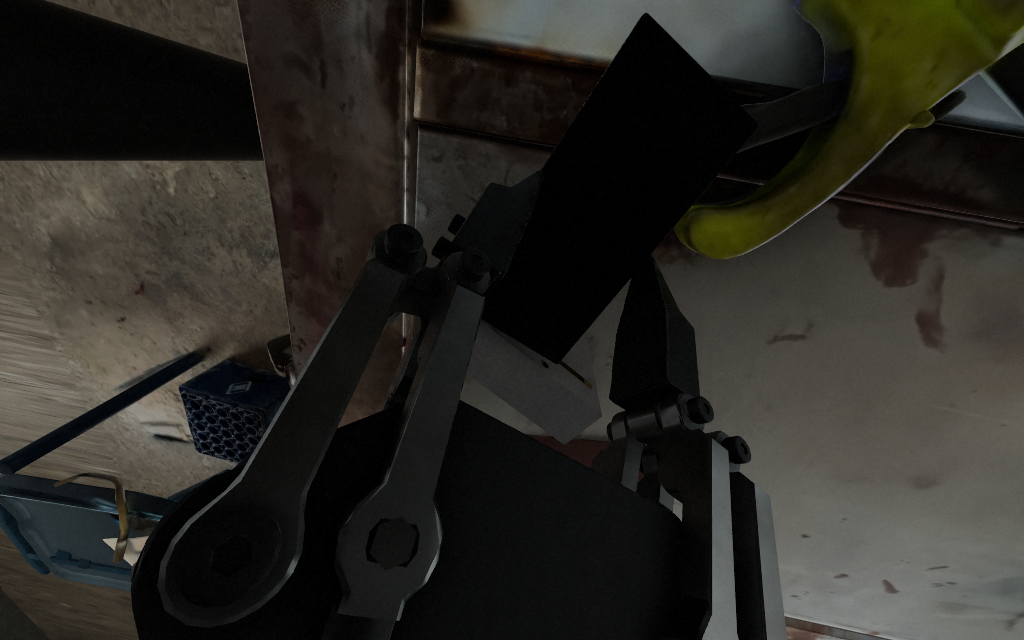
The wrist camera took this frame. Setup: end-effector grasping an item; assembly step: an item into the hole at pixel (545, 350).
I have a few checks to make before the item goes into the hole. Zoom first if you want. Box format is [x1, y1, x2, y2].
[280, 0, 880, 600]
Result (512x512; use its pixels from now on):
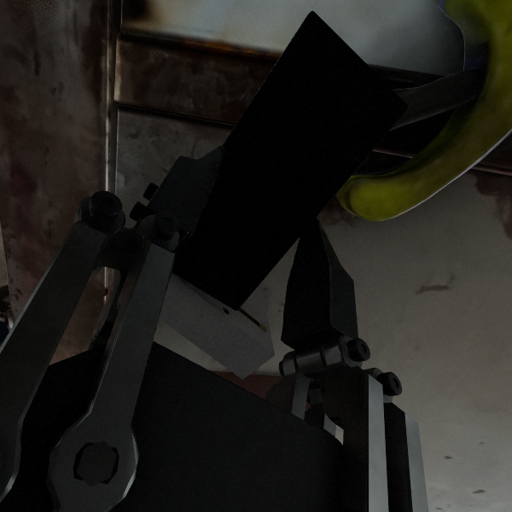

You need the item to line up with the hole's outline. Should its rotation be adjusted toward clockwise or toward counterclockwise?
It should be adjusted toward clockwise.

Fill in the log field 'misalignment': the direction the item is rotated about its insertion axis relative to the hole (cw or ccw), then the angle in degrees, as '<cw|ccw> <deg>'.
ccw 5

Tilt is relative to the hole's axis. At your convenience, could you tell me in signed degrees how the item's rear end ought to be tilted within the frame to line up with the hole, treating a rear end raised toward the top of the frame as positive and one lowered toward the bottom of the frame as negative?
-7°

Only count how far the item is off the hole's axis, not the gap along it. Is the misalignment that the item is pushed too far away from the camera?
No

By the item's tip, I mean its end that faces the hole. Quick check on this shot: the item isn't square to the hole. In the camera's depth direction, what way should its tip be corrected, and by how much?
Away from the camera, 3°

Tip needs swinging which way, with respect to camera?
Away from the camera.

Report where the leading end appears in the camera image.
[194, 285]

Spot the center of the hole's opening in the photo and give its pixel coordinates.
[226, 298]

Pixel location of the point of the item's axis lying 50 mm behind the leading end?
[258, 200]

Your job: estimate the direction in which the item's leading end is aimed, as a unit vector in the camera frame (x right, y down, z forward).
[-0.56, 0.76, 0.33]

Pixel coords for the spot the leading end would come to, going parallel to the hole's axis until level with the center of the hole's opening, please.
[188, 292]

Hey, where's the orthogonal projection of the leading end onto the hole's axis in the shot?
[232, 293]

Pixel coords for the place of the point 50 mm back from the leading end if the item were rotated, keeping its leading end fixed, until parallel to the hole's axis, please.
[268, 208]
